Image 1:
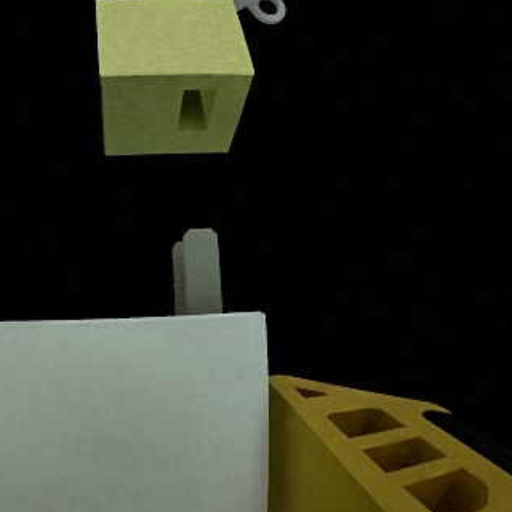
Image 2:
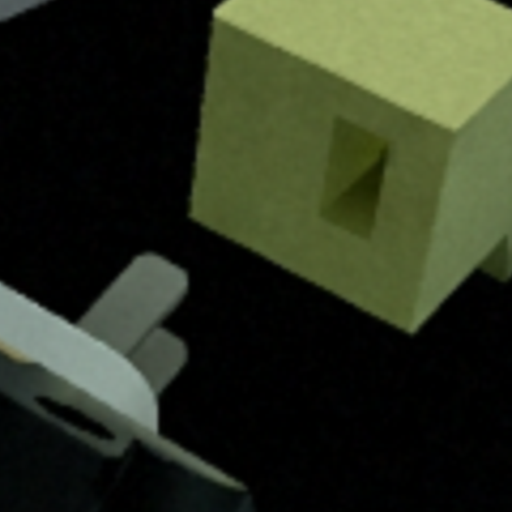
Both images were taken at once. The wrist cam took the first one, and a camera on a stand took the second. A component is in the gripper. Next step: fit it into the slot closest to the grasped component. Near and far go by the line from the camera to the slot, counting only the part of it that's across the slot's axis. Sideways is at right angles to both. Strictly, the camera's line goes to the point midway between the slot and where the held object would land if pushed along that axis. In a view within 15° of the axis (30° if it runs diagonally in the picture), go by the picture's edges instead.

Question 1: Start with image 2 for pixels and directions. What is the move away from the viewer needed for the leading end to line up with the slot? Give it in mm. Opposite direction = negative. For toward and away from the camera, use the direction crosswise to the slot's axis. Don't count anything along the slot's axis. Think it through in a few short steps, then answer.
Image 2: leading end at x=169, y=302, slot at x=353, y=179
Image 1: leading end at x=192, y=236, slot at x=196, y=111
Let g be the gap along the axis, d the offset away from image 2's camera, and s the offset downward in image 2
s ≈ -3.7 mm
In image 2 it looks 23.2 mm out along the axis: 0.71 g + 0.71 d + 0.01 s = 23.2
In image 1 it looks -4.4 mm across the axis (right is positive): -0.66 d + 0.75 s = -4.4
Solving: g = 30.3 mm, d = 2.5 mm
Answer: -2.5
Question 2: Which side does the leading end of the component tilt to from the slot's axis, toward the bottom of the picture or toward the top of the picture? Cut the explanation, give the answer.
up
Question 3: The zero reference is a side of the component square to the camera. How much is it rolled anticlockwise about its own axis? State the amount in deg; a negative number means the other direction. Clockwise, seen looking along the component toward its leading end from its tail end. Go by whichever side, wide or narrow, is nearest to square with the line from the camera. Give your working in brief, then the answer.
Across its leading end, its midline runs from x=145, y=288 to x=193, y=316
Square to the camera, that would run from x=147, y=283 to x=191, y=322
So it's rolled about 23° anticlockwise
Answer: 23
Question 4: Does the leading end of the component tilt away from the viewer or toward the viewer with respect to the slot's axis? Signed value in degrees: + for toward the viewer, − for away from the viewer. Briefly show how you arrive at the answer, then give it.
Leading end at x=169, y=302
10 mm back along its center line: x=113, y=366
If it were straight, that would be at x=113, y=353
The difference has a component of 10.5 px away from the viewer
At about 5.81 px/mm, that's 10.5 / 5.81 = 1.8 mm
Its tail end leans asin(1.8 / 10) = 10° that way, so its leading end points toward the viewer
Answer: 10
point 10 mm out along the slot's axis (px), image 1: x=202, y=147
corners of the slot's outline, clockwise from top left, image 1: x=183, y=90, x=217, y=89, x=206, y=130, x=177, y=130
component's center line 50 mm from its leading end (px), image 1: x=200, y=486
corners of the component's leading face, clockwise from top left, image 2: x=144, y=248, x=194, y=276, x=192, y=354, x=145, y=327
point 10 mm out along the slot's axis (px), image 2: x=306, y=222
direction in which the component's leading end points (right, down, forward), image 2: [0.56, -0.65, 0.51]
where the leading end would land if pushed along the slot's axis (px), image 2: x=320, y=165
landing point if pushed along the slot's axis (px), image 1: x=176, y=112
